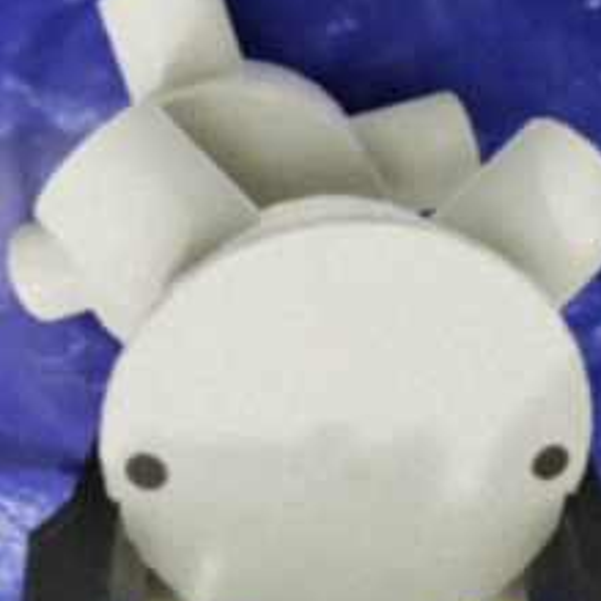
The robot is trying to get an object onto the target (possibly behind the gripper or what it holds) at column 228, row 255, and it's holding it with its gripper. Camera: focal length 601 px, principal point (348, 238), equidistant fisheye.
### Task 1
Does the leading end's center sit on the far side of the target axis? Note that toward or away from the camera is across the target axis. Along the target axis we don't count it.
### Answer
Yes
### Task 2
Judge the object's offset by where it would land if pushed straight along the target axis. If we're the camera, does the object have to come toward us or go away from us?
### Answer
toward us
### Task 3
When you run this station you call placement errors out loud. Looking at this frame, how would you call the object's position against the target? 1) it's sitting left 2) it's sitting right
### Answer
2
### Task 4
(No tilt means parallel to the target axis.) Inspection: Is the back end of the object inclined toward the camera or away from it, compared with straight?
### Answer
The back end is inclined 17.7° toward the camera.
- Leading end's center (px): (333, 373)
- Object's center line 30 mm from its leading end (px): (351, 453)
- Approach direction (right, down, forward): [-0.12, -0.45, 0.89]
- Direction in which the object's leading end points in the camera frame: [-0.10, -0.16, 0.98]
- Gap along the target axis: 19.3 mm
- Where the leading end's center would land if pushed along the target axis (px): (324, 314)
